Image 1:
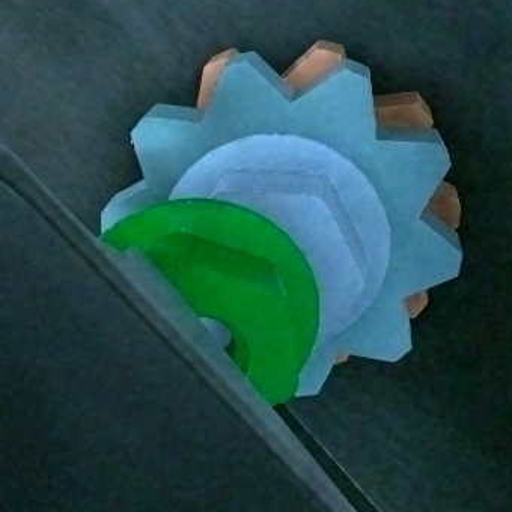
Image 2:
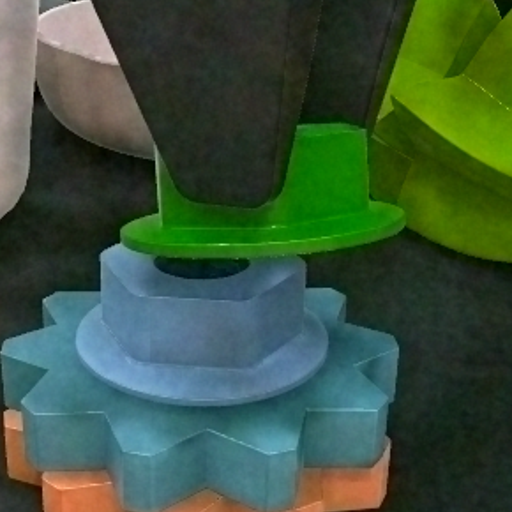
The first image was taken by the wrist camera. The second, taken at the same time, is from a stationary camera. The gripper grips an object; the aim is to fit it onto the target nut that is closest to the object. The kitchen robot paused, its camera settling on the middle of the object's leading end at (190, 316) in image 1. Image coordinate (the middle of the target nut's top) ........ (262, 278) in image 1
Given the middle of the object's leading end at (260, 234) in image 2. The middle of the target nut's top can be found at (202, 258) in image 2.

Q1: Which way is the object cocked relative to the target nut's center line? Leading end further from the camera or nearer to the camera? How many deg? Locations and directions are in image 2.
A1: 13° nearer

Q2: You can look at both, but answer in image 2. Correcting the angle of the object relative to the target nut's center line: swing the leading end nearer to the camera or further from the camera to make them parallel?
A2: Further

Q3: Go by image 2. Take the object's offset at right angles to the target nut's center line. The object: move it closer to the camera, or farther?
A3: Farther

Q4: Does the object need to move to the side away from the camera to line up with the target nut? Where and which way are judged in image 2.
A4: Yes

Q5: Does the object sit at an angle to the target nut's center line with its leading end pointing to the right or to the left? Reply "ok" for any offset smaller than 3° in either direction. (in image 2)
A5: Right

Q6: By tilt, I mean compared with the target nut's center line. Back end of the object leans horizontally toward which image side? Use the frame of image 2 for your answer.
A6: Left
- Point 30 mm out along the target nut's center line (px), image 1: (233, 386)
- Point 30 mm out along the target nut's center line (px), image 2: (203, 25)
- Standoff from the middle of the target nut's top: 6 mm
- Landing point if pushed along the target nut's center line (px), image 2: (259, 279)
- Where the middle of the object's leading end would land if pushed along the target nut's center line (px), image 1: (198, 297)
